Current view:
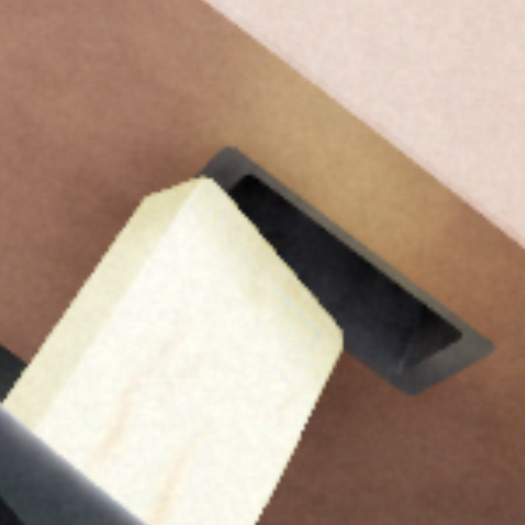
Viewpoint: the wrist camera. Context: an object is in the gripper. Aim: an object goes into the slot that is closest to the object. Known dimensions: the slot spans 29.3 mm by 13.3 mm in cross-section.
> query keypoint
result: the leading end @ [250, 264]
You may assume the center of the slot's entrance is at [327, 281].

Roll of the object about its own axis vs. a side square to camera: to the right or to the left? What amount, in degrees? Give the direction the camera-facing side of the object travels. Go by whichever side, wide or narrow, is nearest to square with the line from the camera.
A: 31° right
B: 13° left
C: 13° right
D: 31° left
A
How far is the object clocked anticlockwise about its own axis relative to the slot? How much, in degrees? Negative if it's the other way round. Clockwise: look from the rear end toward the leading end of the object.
-19
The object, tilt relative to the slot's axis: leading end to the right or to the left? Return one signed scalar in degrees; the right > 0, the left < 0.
0
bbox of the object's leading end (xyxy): [147, 167, 350, 348]
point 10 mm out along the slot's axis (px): [292, 351]
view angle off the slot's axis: 53°
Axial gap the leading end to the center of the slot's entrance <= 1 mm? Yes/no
no
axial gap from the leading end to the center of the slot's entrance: 2.9 mm
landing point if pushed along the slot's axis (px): [261, 244]
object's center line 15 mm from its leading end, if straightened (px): [189, 371]
